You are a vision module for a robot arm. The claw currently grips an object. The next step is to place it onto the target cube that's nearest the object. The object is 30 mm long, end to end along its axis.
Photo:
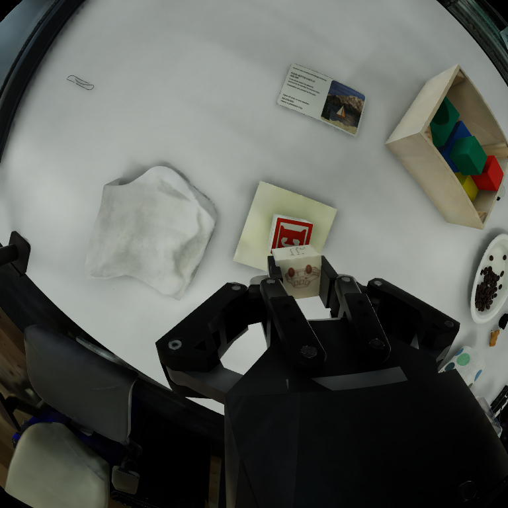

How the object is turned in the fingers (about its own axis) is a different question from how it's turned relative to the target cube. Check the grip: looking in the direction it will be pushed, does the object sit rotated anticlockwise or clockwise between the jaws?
It sits rotated anticlockwise between the jaws.

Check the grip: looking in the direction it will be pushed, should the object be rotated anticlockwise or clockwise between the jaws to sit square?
It should be rotated clockwise between the jaws.

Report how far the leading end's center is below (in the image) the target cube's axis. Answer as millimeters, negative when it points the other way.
19.0

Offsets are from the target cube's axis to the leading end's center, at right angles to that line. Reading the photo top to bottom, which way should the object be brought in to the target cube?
Toward the top

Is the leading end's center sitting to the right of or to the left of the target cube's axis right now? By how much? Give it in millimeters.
0.3 mm left

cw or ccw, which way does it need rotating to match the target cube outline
cw

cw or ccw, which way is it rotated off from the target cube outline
ccw

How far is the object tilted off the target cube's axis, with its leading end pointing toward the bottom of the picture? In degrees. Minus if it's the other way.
-1
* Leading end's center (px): [292, 264]
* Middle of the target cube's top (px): [292, 238]
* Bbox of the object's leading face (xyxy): [271, 244, 312, 284]
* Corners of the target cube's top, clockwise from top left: [277, 216], [313, 223], [305, 259], [270, 253]
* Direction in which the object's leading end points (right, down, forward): [-0.01, -0.25, 0.97]
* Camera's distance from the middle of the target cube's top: 18.7 cm
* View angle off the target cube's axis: 14°
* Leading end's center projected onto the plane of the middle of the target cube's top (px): [290, 262]
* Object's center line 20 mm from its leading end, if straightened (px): [297, 272]
